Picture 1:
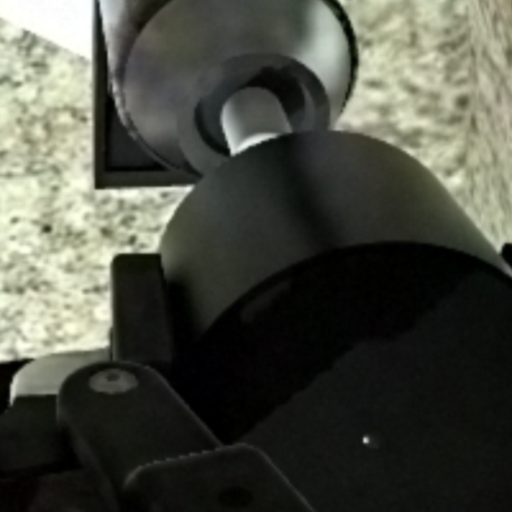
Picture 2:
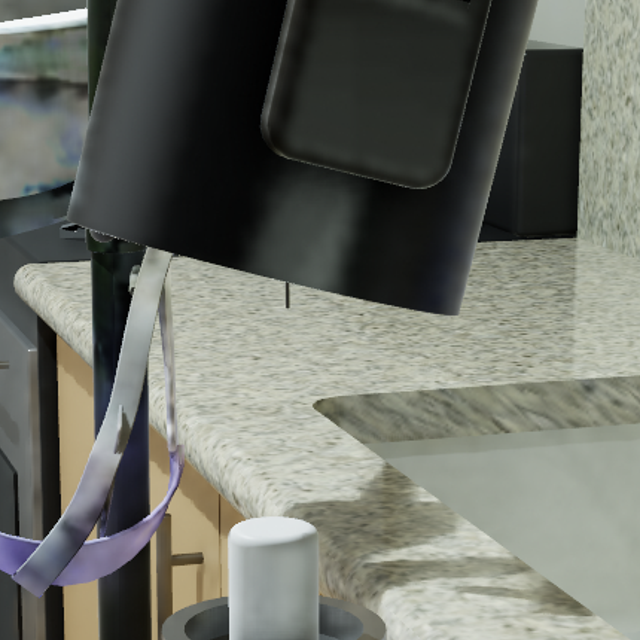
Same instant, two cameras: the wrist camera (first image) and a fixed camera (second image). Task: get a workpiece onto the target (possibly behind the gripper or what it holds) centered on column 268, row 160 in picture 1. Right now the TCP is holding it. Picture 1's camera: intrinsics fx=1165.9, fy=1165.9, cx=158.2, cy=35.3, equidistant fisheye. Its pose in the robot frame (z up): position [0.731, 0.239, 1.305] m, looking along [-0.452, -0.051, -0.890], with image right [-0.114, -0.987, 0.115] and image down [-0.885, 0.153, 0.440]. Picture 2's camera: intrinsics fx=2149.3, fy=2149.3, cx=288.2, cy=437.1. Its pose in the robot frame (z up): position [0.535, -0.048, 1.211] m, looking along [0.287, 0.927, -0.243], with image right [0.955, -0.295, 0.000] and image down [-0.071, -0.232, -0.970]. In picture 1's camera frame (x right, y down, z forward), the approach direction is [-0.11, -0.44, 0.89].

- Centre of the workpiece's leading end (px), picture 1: [314, 285]
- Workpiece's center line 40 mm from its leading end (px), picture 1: [364, 408]
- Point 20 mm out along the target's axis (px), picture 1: [291, 224]
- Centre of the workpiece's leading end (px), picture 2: [262, 268]
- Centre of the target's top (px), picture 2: [274, 526]
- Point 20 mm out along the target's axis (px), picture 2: [274, 378]
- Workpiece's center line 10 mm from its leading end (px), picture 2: [281, 191]
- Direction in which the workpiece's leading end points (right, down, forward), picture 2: [-0.24, 0.96, 0.12]
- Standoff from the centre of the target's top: 35 mm
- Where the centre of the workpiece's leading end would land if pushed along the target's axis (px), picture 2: [263, 528]
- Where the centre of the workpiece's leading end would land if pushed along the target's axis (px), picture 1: [271, 167]
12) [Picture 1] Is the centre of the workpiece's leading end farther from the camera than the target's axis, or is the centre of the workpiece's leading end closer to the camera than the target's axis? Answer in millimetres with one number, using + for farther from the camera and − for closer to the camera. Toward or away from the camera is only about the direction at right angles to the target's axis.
2
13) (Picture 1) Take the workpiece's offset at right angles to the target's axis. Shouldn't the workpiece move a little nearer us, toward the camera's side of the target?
Yes
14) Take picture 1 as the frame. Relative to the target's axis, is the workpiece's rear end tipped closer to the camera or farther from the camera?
Closer
